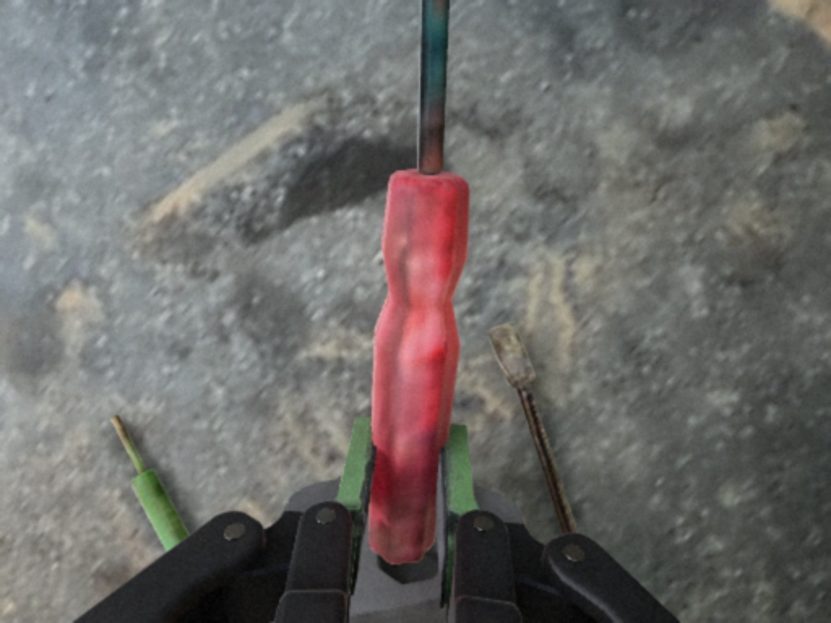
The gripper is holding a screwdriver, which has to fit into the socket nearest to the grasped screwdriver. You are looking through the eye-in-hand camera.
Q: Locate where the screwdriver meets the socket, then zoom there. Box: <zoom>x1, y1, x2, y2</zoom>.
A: <zoom>210, 233, 600, 623</zoom>
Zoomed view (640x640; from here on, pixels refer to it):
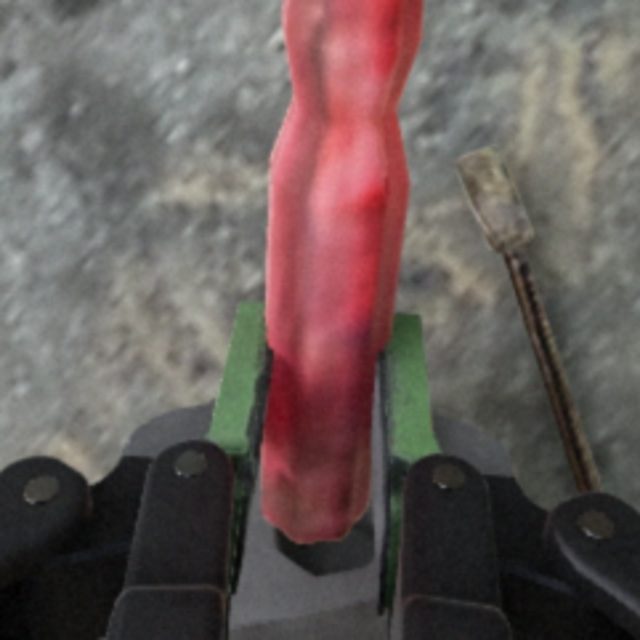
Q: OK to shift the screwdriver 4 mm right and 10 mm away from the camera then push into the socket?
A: Not yet. Tilt the screwdriver's back end 8.3° left, pivoting on its leading end. Then make that move, and push it straight in.
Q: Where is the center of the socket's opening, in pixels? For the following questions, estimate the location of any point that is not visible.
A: [331, 513]
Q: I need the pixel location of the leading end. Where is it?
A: [313, 499]
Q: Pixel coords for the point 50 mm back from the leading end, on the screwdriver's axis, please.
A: [325, 315]
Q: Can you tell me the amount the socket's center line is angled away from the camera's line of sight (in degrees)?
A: 33.9°
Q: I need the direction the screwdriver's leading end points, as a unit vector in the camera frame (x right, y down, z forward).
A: [-0.06, 0.90, 0.44]
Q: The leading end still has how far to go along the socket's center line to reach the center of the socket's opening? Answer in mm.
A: 20 mm
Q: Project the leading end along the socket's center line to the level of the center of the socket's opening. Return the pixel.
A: [322, 555]
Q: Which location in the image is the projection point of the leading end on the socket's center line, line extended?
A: [324, 457]
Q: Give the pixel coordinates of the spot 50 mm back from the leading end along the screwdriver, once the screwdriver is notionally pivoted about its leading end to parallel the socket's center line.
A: [287, 325]
